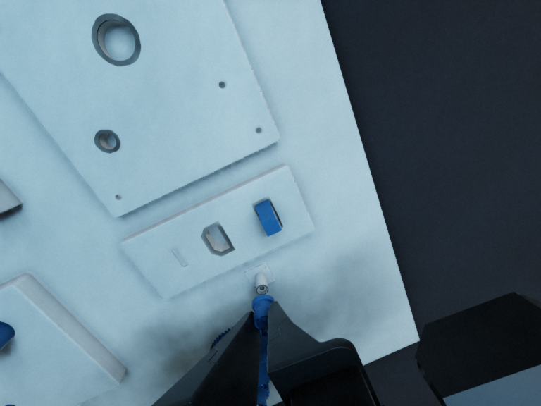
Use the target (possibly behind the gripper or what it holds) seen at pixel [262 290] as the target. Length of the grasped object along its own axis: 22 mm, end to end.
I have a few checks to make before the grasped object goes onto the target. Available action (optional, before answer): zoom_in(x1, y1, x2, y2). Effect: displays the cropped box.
zoom_in(230, 260, 330, 360)
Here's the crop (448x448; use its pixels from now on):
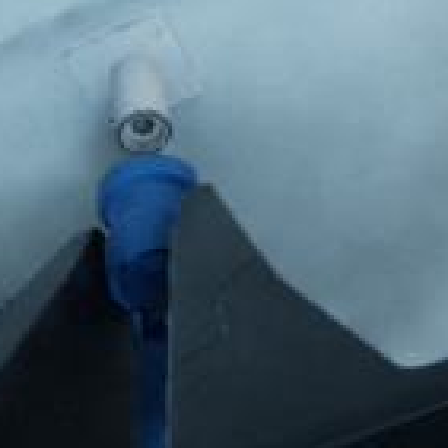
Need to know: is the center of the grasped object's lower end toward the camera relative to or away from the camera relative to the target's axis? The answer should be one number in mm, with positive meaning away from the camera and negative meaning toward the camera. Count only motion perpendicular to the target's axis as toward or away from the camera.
-0.5
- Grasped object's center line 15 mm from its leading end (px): (159, 280)
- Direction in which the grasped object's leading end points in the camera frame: [-0.12, -0.46, 0.88]
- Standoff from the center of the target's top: 11.9 mm
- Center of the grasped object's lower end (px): (147, 188)
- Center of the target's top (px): (144, 134)
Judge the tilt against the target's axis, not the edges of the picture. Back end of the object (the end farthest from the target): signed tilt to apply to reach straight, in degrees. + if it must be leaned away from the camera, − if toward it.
-8°
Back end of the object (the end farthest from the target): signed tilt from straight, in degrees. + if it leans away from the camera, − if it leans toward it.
8°
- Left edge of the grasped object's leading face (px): (96, 196)
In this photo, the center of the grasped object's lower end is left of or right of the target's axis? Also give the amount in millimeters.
0.6 mm left
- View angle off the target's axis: 39°
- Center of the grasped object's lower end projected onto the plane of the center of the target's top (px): (139, 133)
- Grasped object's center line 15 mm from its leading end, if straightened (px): (159, 269)
